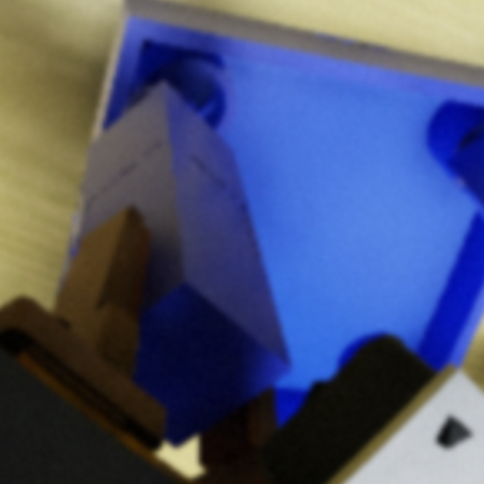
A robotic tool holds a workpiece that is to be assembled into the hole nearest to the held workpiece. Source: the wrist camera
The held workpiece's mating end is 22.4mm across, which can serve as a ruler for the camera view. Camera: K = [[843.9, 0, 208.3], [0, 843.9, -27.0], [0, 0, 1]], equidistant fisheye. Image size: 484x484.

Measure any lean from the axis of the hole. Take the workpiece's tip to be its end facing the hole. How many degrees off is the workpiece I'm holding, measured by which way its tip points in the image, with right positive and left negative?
2°
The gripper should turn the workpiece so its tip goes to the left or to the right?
So the tip goes to the left.
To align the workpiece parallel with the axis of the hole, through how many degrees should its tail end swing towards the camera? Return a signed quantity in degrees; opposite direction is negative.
0
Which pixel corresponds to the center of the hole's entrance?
(187, 105)
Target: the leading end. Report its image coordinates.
(158, 114)
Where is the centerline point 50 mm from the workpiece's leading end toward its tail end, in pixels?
(164, 189)
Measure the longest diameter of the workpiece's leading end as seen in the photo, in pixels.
64 px
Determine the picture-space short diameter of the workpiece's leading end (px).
60 px
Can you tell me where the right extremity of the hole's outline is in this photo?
(226, 97)
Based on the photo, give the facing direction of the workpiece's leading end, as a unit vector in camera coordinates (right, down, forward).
[-0.09, -0.23, 0.97]
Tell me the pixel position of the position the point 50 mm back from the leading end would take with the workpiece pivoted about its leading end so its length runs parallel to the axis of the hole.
(171, 189)
